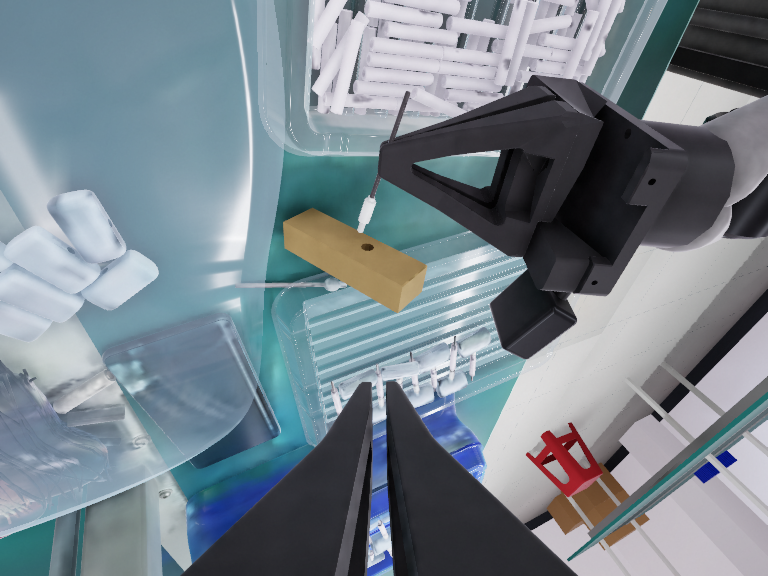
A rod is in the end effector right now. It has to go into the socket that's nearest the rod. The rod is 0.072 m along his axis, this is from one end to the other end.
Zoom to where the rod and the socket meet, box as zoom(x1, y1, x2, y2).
zoom(300, 180, 400, 280)
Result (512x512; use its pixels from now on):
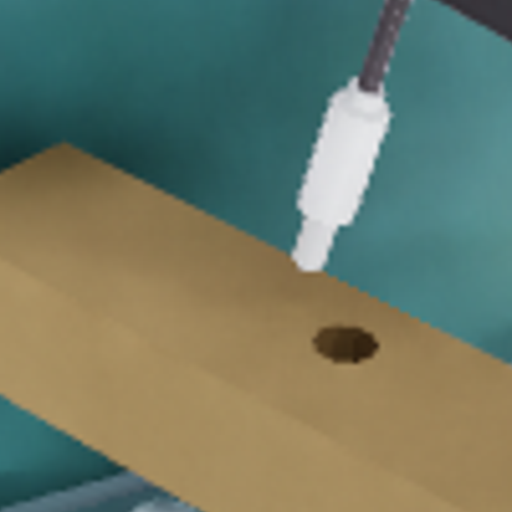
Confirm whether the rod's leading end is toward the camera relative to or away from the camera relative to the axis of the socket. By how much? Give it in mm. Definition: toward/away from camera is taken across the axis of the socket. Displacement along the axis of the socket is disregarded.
away, 3.6 mm
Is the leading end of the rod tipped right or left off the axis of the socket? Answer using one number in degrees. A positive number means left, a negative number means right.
12.3
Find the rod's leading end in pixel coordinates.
(307, 264)
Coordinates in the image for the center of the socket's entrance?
(345, 343)
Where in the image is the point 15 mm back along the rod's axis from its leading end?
(350, 139)
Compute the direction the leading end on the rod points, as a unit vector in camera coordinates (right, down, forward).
[-0.32, 0.72, 0.61]
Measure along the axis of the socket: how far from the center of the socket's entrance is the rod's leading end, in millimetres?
6.9 mm
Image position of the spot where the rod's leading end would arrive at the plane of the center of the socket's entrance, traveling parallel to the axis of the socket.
(302, 320)
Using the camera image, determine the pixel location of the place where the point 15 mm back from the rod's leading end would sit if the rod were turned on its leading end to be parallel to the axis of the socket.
(317, 133)
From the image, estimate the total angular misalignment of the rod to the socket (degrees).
12.3 degrees
